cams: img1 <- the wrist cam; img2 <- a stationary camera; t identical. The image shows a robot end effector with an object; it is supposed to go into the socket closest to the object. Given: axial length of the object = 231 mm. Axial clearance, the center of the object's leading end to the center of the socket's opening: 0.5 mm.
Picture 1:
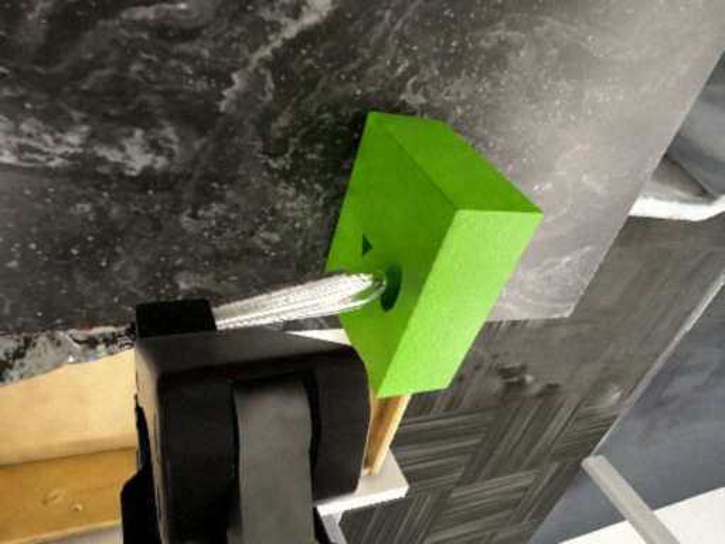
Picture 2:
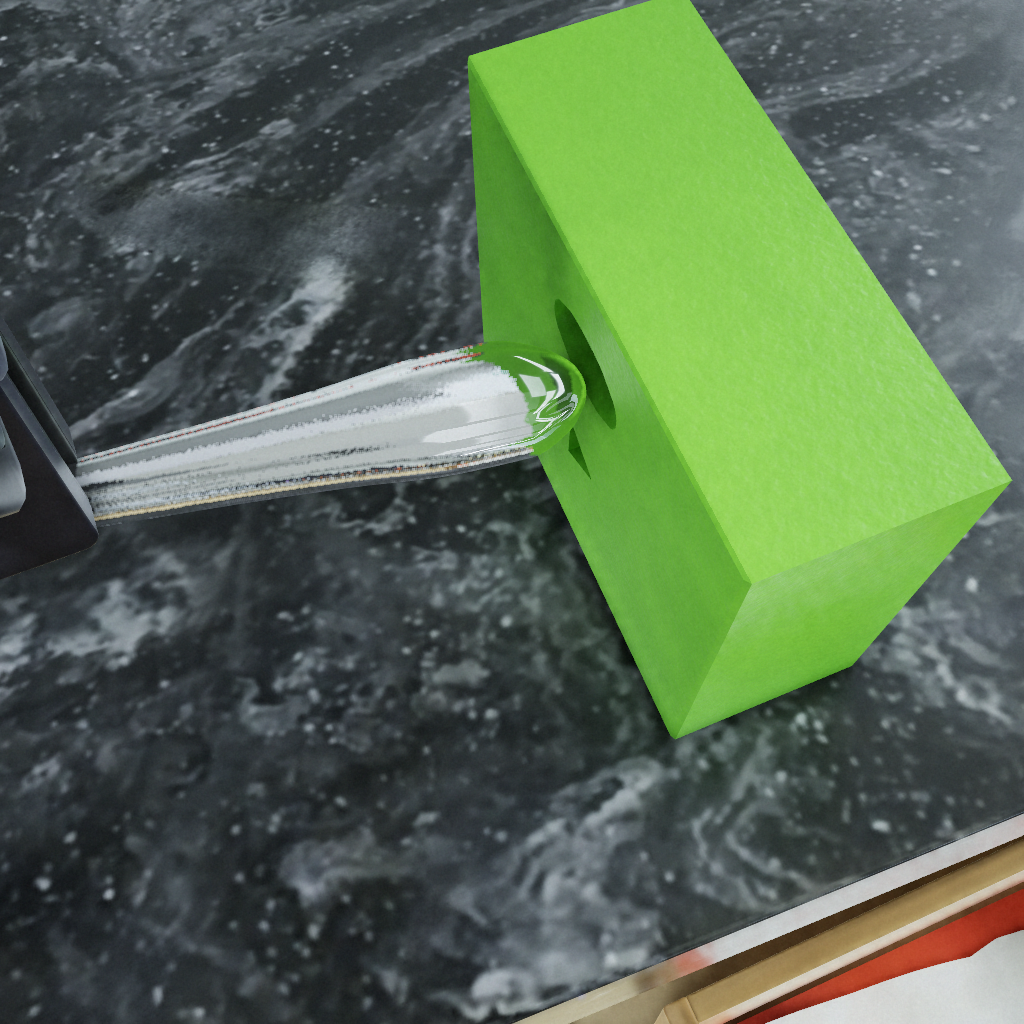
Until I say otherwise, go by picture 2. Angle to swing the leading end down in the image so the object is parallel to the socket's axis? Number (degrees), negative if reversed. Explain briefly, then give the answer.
Leading end at (582, 382)
50 mm back along its center line: (282, 454)
If it were straight, that would be at (289, 487)
The difference has a component of 32.2 px up in the image
At about 6.58 px/mm, that's 32.2 / 6.58 = 4.9 mm
Its back end leans asin(4.9 / 50) = 6° that way, so its leading end points down in the image
Answer: -6

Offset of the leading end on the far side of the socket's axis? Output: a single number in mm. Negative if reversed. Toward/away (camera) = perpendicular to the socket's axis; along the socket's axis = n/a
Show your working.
Picture 2: leading end at (582, 382), socket at (584, 363)
Picture 1: leading end at (385, 282), socket at (390, 287)
Let g be the gap along the axis, d the offset away from picture 2's camera, and s the offset downward in picture 2
s ≈ 2.7 mm
In picture 2 it looks 1.3 mm out along the axis: 0.97 g + 0.25 d = 1.3
In picture 1 it looks -2.3 mm across the axis (down is positive): -0.95 d + 0.33 s = -2.3
Solving: g = 0.5 mm, d = 3.4 mm
Answer: 3.4

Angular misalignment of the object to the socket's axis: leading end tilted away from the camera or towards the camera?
Away

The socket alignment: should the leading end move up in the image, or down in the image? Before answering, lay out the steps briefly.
Leading end at (582, 382), socket at (584, 363)
Gap along the axis ≈ 0.5 mm
Pushed straight in, it lands at (585, 381)
Its miss has a component of 17.0 px down in the image
Scale that way ≈ 6.21 px/mm
Offset = 17.0 / 6.21 = 2.7 mm
Answer: Up
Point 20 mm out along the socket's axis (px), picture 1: (347, 289)
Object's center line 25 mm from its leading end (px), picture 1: (335, 291)
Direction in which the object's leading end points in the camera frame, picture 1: [0.81, -0.13, 0.57]
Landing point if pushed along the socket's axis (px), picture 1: (386, 282)

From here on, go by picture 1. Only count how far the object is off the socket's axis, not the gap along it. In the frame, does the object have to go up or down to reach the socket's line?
It has to go down in the frame.

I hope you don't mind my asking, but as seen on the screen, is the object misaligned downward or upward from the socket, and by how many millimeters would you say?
Upward, 2.3 mm
